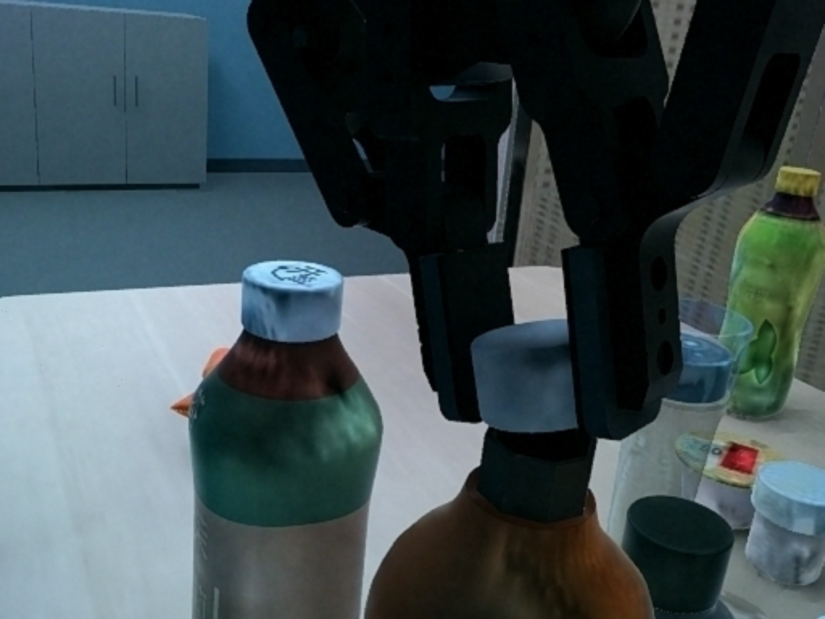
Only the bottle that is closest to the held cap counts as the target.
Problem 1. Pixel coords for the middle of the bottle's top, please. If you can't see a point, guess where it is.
[541, 436]

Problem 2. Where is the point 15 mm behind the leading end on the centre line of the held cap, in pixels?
[541, 342]

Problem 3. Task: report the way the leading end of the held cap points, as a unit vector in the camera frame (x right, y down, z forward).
[0.15, 0.98, 0.16]

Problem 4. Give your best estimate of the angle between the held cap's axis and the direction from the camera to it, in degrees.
73 degrees

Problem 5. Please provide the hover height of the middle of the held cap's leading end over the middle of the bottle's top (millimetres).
4.1 mm

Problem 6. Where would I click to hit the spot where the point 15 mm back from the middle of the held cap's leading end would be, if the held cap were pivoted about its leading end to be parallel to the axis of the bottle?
[560, 345]

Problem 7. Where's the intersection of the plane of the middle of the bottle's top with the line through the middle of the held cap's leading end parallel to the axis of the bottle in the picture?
[547, 428]

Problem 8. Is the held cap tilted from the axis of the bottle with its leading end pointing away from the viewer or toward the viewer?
Toward

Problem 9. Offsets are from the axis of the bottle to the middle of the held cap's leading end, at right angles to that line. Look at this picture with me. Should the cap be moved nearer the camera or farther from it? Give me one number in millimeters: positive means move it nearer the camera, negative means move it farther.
+4.4 mm

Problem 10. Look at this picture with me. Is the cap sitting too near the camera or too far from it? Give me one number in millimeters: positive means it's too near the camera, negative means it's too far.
-4.4 mm

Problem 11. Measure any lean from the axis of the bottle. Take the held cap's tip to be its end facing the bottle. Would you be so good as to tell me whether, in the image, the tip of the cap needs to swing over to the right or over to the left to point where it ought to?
It needs to swing 16° over to the left.

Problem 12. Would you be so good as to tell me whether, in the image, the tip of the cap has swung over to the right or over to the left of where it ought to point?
It has swung 16° over to the right.

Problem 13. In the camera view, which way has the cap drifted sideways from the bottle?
To the right

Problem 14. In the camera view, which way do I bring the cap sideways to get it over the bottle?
To the left
